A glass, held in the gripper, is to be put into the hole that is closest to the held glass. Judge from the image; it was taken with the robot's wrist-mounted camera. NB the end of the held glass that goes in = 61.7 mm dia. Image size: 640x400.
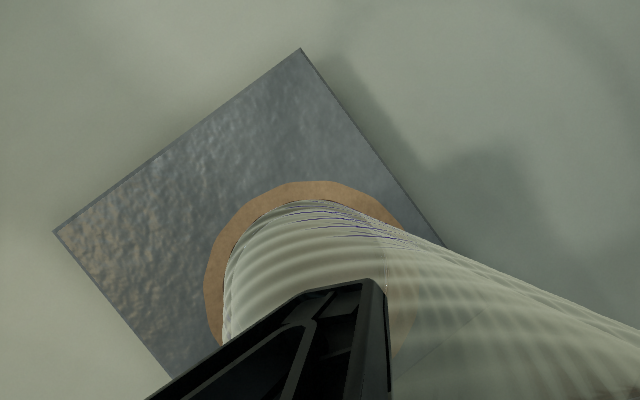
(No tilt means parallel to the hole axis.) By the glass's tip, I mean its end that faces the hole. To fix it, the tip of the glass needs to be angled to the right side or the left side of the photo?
It needs to be angled to the right side.
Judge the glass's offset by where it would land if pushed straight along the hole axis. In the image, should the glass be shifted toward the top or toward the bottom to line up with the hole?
Toward the bottom
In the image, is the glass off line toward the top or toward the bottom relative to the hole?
Toward the top
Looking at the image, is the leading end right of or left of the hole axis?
Left
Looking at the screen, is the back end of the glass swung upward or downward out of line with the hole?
downward
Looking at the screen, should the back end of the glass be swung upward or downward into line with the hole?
upward
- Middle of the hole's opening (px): (313, 289)
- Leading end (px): (308, 281)
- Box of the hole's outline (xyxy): [223, 199, 401, 377]
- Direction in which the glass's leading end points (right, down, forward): [-0.23, -0.20, 0.95]
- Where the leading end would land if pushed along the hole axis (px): (307, 278)
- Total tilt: 12°
